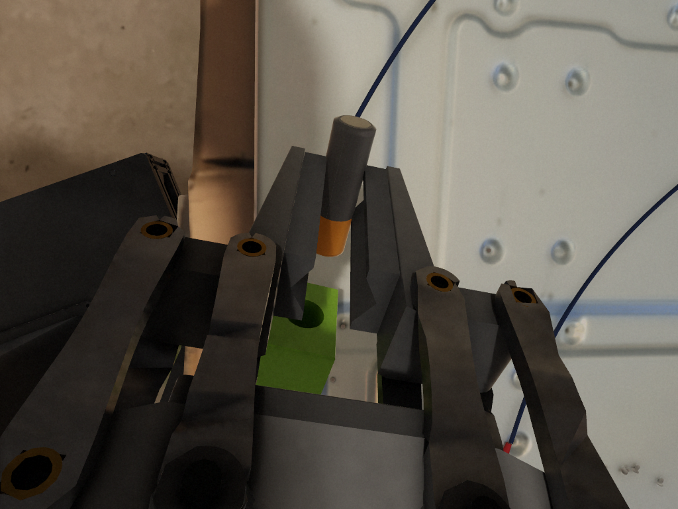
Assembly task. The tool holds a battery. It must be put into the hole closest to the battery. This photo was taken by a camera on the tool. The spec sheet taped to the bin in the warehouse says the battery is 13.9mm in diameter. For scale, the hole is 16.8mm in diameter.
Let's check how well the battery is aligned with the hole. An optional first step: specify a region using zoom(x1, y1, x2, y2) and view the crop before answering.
zoom(220, 130, 480, 390)
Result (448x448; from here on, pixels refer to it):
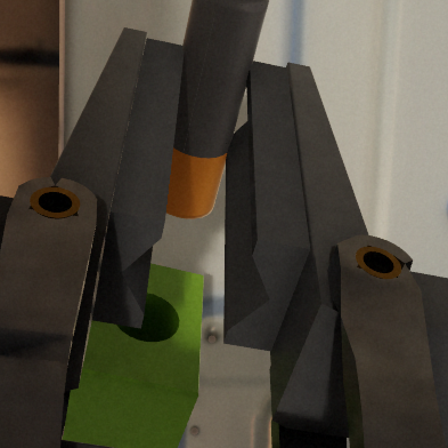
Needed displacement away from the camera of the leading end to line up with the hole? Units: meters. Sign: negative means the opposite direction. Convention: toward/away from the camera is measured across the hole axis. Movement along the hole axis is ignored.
-0.002
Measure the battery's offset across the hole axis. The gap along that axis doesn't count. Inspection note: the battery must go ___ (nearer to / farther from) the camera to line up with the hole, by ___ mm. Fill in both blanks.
Nearer to, 2 mm
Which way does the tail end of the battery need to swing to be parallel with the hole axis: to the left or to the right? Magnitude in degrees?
right, 3°
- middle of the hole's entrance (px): (146, 316)
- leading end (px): (181, 206)
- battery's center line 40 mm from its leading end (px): (221, 38)
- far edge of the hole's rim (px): (153, 294)
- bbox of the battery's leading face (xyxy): [153, 189, 208, 223]
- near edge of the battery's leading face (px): (176, 221)
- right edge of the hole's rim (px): (179, 326)
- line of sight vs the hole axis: 47°
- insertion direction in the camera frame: [-0.27, 0.78, 0.57]
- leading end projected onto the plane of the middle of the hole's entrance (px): (148, 310)
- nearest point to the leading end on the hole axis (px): (179, 211)
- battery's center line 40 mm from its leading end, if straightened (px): (233, 41)
